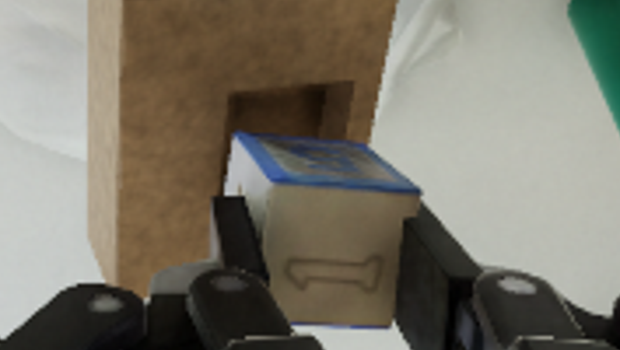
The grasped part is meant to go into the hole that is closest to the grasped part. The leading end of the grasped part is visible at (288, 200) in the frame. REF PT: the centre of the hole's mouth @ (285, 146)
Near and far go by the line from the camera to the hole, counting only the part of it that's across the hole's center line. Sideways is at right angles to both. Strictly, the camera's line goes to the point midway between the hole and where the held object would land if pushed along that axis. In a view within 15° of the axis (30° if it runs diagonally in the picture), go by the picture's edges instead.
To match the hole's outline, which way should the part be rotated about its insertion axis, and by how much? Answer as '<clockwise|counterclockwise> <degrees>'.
counterclockwise 8
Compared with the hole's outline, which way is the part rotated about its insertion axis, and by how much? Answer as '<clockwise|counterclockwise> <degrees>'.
clockwise 8
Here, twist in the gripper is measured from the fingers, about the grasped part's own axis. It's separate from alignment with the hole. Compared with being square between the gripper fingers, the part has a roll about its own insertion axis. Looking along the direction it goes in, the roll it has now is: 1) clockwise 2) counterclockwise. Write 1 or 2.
1
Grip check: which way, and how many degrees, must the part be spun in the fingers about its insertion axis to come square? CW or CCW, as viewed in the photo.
CCW 7°
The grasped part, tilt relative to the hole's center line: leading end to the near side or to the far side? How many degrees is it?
far side, 16°
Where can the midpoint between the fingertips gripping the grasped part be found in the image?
(309, 243)
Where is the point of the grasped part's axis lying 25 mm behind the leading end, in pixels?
(325, 247)
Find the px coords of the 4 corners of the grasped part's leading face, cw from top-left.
(233, 129), (364, 141), (338, 265), (212, 257)
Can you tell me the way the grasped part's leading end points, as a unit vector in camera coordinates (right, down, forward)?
[-0.14, -0.29, 0.95]
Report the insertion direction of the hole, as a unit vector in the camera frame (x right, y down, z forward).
[-0.30, -0.49, 0.82]
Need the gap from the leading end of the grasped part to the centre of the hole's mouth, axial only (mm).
12.6 mm
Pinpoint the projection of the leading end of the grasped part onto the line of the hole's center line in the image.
(309, 174)
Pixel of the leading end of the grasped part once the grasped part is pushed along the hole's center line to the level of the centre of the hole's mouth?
(265, 170)
